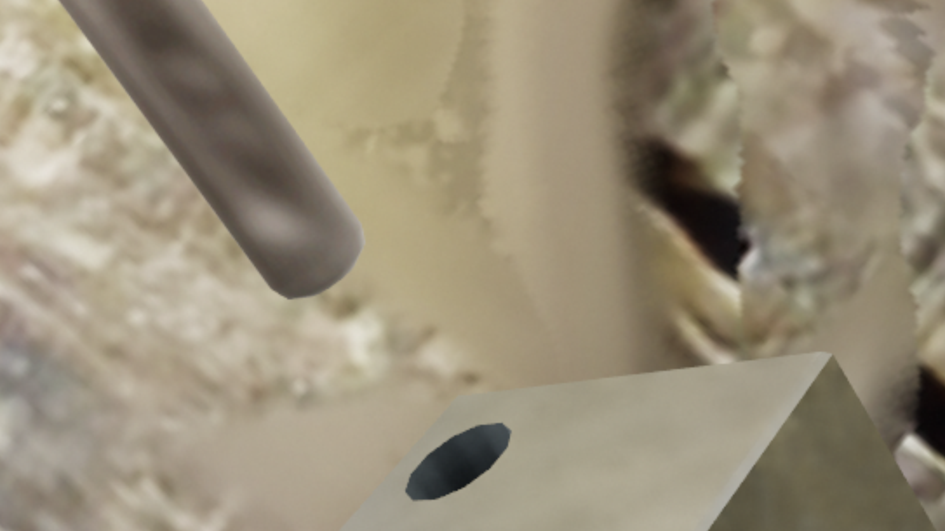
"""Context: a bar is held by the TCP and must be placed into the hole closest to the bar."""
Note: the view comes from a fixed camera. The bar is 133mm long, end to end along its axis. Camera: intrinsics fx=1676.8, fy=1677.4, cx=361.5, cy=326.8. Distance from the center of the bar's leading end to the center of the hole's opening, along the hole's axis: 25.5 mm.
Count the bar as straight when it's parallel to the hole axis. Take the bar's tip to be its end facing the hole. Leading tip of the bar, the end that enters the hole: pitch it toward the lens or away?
Away
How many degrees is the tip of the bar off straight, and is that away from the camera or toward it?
6°, toward the camera
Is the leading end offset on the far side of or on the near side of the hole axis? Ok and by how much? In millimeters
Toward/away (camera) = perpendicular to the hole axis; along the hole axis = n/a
0.6 mm to the near side
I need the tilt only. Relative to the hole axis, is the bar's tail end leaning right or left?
left
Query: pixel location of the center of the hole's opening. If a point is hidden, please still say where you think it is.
(457, 461)
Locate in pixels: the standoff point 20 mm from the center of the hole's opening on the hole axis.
(361, 321)
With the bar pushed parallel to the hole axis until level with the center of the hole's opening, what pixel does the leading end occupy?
(459, 462)
